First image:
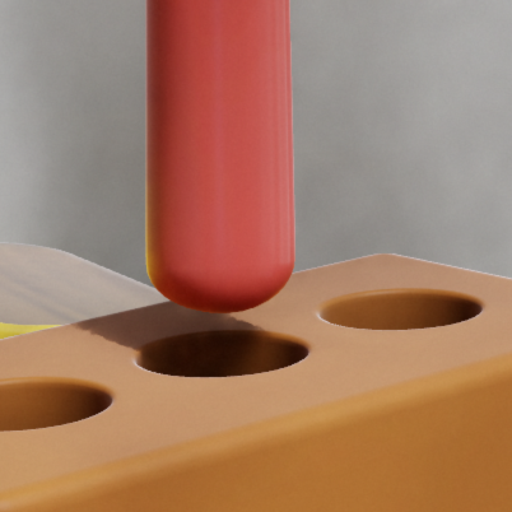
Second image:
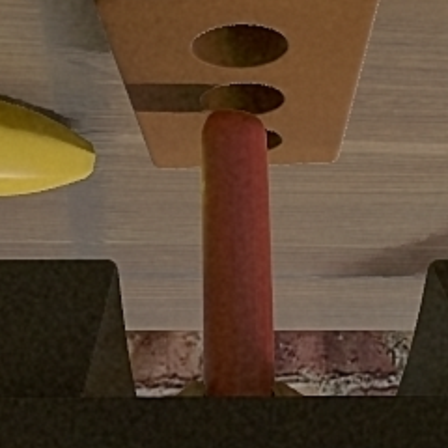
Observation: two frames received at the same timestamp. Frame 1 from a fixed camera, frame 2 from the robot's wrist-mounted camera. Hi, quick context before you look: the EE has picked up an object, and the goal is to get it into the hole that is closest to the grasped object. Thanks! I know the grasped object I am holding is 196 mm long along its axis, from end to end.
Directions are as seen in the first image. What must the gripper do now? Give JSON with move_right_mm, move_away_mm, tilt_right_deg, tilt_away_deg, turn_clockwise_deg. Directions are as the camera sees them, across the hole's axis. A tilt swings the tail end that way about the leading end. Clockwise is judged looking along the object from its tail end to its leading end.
{"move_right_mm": -0.2, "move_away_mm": -3.1, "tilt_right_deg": 0, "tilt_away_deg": -6, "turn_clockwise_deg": 0}
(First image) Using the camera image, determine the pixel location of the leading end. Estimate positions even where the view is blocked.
[221, 311]
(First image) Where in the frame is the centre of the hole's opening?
[221, 354]
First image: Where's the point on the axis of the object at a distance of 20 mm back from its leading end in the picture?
[214, 138]
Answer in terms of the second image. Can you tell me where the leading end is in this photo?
[233, 114]
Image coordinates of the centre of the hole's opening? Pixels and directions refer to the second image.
[242, 100]
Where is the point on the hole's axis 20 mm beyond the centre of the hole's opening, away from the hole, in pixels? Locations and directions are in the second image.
[246, 183]
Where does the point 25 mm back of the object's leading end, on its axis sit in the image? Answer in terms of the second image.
[226, 221]
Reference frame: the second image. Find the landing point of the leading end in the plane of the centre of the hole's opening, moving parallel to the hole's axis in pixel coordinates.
[232, 97]
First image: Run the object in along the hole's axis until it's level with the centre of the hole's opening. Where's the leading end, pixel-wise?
[223, 347]
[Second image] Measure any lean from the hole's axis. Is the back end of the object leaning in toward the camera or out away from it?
toward
